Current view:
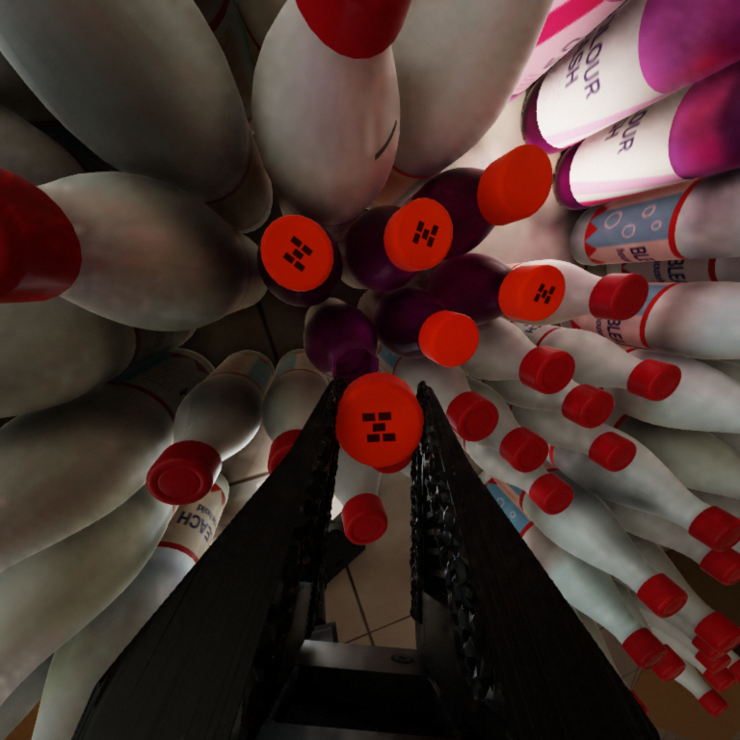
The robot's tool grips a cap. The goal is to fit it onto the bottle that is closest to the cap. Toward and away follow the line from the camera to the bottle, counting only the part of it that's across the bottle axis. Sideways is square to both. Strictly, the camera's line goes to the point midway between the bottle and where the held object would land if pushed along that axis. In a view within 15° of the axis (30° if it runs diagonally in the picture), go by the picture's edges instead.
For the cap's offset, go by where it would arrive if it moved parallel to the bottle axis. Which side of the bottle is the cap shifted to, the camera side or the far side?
The far side, 5.2 mm.

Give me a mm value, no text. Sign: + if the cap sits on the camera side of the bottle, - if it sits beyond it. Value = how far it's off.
-5.2

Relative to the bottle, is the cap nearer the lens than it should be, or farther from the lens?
Farther

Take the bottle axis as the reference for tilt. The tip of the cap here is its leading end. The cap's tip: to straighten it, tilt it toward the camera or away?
Toward, by 15°.

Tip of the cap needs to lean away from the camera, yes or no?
No

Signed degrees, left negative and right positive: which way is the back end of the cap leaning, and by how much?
-8°

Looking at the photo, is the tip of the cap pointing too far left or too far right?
It's pointing too far right.
